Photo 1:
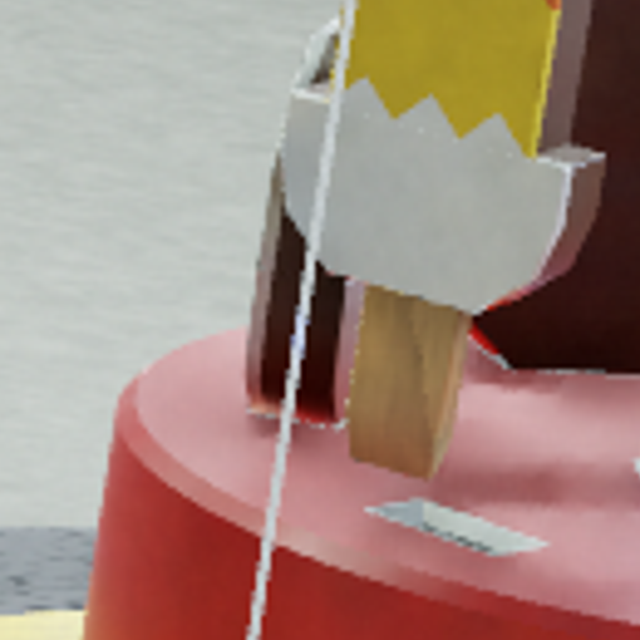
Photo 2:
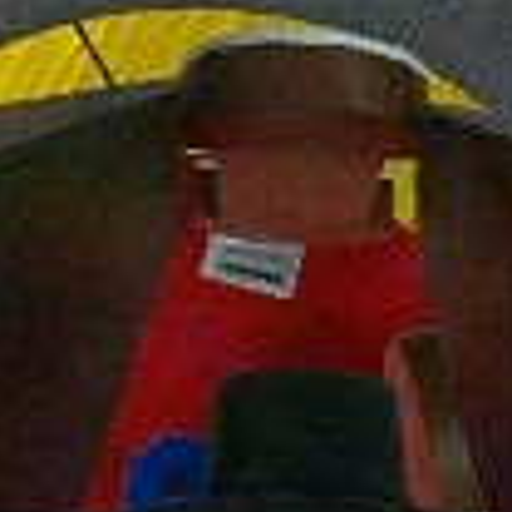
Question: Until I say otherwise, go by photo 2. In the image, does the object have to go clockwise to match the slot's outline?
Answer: Yes.
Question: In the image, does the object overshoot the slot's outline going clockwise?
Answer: No.
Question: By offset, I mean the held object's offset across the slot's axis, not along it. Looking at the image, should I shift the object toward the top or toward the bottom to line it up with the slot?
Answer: Shift it toward the bottom of the image.
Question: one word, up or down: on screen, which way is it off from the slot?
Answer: up
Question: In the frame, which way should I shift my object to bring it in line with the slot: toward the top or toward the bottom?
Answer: bottom
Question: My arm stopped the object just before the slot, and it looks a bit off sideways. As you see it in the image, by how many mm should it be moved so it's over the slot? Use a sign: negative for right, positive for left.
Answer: +5.6 mm
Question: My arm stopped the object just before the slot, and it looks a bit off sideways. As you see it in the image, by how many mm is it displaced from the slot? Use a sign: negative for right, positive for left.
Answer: -5.6 mm
